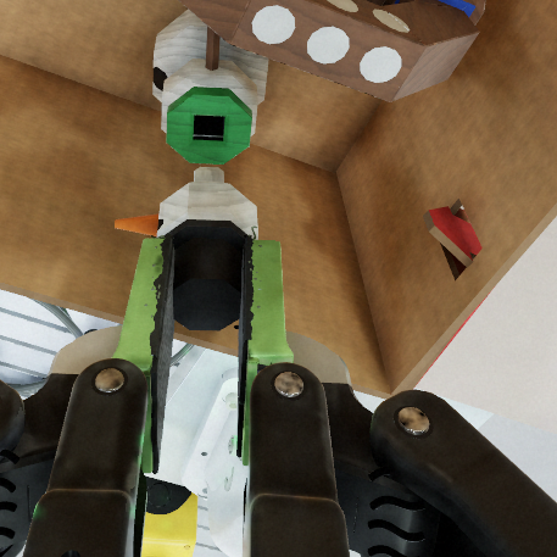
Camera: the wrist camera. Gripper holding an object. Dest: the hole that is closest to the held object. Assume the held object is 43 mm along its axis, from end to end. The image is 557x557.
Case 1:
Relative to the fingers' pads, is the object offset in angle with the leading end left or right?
left

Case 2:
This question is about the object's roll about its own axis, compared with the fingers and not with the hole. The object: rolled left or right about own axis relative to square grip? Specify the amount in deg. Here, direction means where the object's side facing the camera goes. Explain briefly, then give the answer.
Across its leading end, its midline runs from (196, 173) to (221, 174)
Square in the fingers, that would run from (196, 174) to (221, 174)
So it's rolled about 1° right
Answer: right, 1 degree

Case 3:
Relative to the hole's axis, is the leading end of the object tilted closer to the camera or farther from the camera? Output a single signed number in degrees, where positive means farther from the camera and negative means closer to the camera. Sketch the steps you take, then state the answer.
If it were straight, the object would be seen about 39° from end-on
It's seen about 41° from end-on
Its tail end leans 41 - 39 = 2° farther from the camera, so its leading end points closer to the camera
Answer: -2

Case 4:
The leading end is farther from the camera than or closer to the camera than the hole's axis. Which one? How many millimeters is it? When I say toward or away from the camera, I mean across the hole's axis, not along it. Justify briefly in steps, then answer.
Leading end at (208, 174), hole at (208, 130)
Gap along the axis ≈ 16.8 mm
Pushed straight in, it lands at (209, 137)
Its miss has a component of 6.9 px farther from the camera
Scale that way ≈ 2.76 px/mm
Offset = 6.9 / 2.76 = 2.5 mm
Answer: farther, 2.5 mm
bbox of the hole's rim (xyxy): [190, 115, 227, 145]
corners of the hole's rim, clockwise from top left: (192, 115), (227, 117), (225, 145), (190, 144)
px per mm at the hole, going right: 3.4
